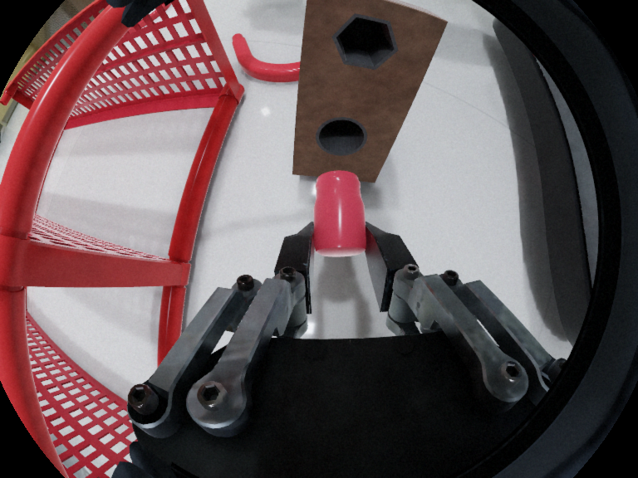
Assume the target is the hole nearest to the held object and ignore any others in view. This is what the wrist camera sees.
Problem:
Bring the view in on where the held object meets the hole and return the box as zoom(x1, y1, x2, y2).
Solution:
zoom(210, 60, 410, 260)
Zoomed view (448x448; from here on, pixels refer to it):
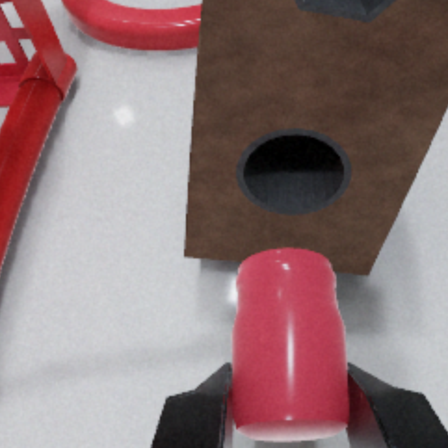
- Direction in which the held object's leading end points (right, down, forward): [-0.02, -0.98, 0.21]
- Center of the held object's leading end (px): (284, 269)
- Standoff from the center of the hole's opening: 34 mm
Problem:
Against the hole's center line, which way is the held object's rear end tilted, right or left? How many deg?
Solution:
1° right
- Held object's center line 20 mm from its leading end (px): (288, 344)
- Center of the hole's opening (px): (293, 174)
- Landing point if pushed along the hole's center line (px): (281, 183)
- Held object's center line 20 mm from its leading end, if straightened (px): (287, 335)
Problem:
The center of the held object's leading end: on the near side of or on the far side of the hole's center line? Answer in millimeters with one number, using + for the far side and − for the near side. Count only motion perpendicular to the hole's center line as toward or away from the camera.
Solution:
3
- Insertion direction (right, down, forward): [0.02, -0.90, 0.44]
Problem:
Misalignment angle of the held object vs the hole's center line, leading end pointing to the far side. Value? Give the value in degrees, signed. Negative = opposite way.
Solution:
-14
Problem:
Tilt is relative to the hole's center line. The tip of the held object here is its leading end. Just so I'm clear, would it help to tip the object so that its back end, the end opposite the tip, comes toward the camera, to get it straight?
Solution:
Yes
